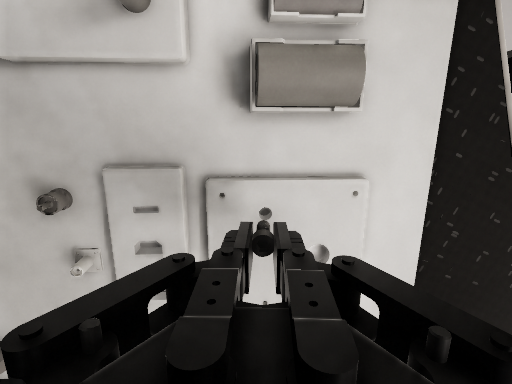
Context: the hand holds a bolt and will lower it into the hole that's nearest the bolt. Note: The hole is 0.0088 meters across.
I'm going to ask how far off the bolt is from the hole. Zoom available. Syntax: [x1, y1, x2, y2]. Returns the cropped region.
[220, 170, 320, 270]
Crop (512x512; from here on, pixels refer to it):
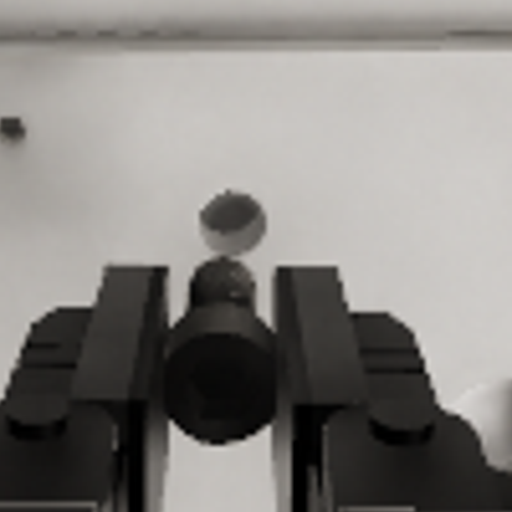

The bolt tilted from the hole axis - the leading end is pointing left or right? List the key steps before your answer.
Leading end at [222, 288]
20 mm back along its center line: [221, 356]
If it were straight, that would be at [237, 355]
The difference has a component of 16.0 px left
At about 9.3 px/mm, that's 16.0 / 9.3 = 1.7 mm
Its back end leans asin(1.7 / 20) = 5° that way, so its leading end points right
Answer: right

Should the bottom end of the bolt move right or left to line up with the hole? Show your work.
Leading end at [222, 288], hole at [232, 224]
Gap along the axis ≈ 18.9 mm
Pushed straight in, it lands at [210, 236]
Its miss has a component of 23.8 px left
Scale that way ≈ 7.52 px/mm
Offset = 23.8 / 7.52 = 3.2 mm
Answer: right

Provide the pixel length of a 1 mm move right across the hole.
7.5

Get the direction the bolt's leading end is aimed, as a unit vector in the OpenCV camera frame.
[0.03, -0.25, 0.97]
